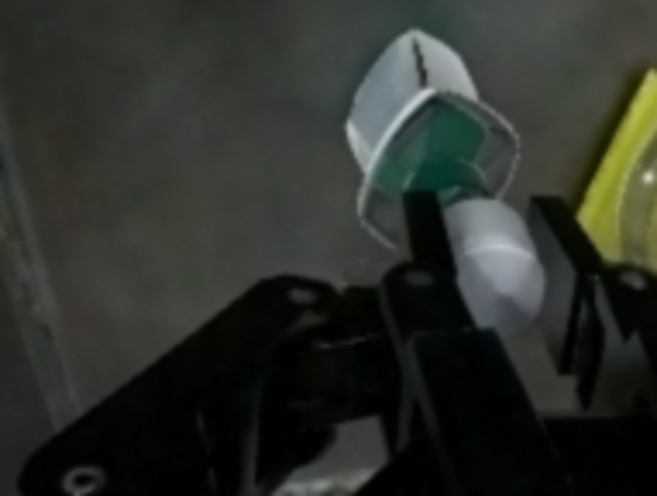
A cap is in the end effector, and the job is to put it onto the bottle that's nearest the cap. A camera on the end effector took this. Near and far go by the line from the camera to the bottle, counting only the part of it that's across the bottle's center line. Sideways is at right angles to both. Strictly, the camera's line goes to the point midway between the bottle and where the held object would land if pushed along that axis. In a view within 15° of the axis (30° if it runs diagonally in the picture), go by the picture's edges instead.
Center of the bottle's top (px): (457, 225)
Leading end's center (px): (475, 245)
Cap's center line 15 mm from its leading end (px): (488, 285)
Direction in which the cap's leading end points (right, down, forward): [-0.05, -0.50, 0.86]
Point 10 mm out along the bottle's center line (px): (465, 244)
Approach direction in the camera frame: [-0.05, -0.39, 0.92]
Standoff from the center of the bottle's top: 7.0 mm
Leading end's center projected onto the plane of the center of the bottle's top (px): (469, 232)
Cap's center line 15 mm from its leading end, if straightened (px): (488, 277)
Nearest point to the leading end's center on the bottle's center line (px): (463, 238)

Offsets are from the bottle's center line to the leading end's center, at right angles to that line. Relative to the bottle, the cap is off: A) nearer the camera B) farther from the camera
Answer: B

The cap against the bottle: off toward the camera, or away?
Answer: away

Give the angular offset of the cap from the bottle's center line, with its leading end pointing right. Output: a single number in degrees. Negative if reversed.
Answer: 3

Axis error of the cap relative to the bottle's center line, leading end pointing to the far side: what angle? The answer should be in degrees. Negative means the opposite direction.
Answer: -7
